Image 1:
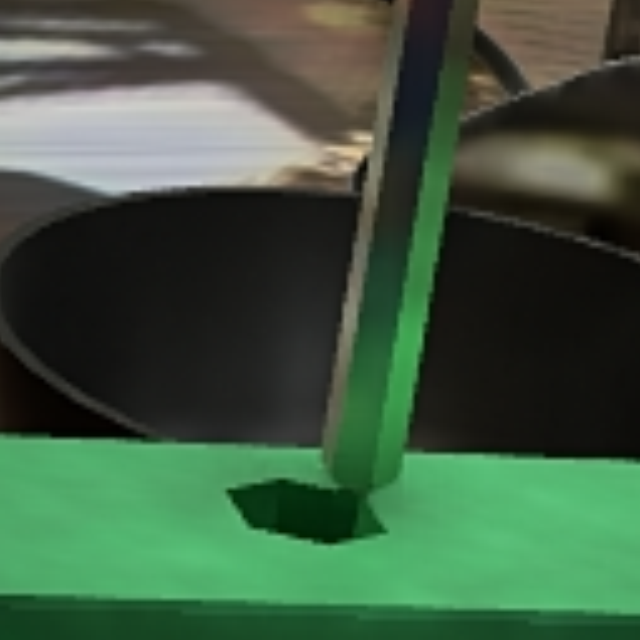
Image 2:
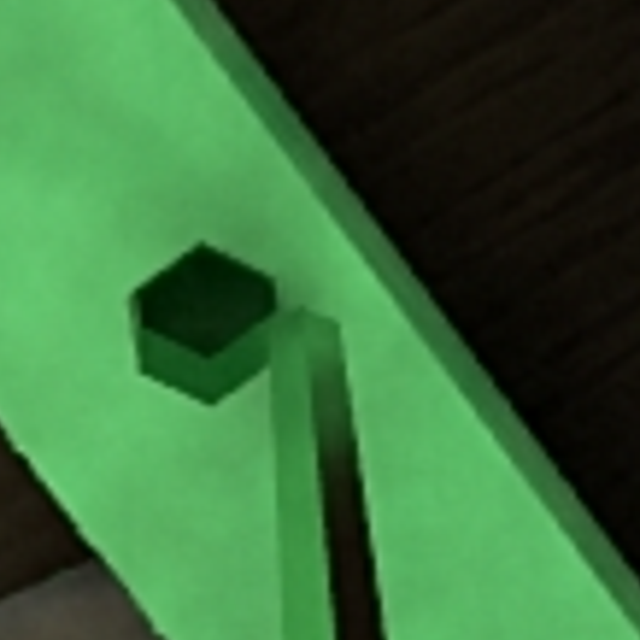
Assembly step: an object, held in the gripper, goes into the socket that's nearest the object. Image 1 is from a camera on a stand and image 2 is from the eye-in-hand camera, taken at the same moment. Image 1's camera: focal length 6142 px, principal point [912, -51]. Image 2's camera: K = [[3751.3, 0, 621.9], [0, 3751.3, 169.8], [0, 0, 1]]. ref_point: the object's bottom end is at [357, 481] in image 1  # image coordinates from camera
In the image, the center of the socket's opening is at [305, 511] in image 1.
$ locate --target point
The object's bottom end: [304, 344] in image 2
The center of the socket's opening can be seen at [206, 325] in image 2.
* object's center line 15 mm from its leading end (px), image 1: [395, 225]
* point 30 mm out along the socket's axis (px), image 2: [209, 453]
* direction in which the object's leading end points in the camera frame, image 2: [-0.14, -0.12, 0.98]
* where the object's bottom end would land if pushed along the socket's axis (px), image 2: [304, 343]
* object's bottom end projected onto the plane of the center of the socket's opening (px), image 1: [356, 486]
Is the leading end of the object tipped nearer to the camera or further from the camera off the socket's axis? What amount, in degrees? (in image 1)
2° nearer
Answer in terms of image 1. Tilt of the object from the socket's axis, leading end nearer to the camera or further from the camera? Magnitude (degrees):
2° nearer
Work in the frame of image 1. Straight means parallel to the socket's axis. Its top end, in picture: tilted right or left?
left
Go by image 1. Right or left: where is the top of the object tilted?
left
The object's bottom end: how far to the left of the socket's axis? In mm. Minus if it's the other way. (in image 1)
-3
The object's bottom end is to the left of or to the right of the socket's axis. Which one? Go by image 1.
right
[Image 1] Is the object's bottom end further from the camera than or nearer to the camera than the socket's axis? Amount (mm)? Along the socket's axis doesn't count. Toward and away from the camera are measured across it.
5 mm further
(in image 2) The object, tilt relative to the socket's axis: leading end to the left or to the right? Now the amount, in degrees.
2° left
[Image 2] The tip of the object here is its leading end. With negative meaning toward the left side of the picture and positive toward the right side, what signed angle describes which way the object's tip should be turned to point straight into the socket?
+2°
